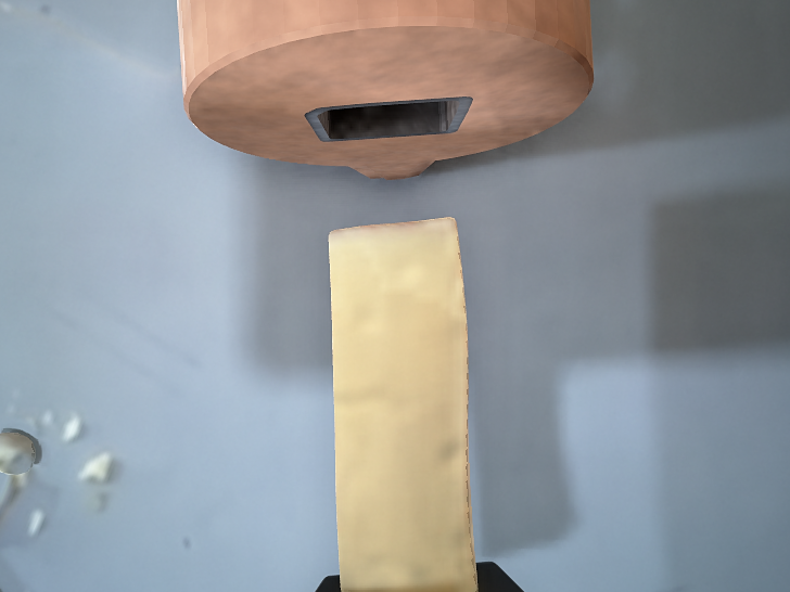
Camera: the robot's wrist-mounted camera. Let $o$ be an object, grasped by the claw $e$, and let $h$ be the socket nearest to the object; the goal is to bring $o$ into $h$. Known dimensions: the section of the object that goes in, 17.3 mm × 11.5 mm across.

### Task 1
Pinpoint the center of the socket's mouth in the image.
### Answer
(388, 121)
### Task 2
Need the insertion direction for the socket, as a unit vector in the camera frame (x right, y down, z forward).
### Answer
[-0.06, -1.00, -0.02]
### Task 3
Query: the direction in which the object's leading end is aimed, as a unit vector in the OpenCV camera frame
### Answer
[-0.07, -1.00, -0.01]
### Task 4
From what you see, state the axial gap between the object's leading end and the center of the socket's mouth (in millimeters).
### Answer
16 mm
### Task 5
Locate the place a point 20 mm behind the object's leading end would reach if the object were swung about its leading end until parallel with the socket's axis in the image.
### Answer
(404, 376)
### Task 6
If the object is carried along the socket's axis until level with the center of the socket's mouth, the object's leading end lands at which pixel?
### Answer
(388, 96)
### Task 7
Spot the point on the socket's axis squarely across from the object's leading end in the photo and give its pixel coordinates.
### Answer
(395, 230)
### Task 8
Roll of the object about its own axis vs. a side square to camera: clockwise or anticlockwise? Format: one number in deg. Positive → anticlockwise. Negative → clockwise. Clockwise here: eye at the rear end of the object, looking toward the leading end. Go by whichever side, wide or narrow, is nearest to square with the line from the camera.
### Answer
8
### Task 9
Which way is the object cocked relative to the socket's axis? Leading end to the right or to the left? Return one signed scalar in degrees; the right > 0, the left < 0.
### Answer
-1
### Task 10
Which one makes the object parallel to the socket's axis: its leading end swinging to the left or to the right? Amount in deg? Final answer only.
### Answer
Right, 1°
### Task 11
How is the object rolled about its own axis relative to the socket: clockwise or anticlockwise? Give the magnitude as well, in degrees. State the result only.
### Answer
Anticlockwise, 8°
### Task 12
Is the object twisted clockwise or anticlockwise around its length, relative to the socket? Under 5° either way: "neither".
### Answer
Anticlockwise
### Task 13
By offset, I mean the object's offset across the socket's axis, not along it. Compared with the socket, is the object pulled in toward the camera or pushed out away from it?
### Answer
Pulled in
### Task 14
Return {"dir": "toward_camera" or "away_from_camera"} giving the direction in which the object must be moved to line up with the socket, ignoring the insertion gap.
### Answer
{"dir": "away_from_camera"}
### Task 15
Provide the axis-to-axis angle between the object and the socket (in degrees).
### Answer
1°
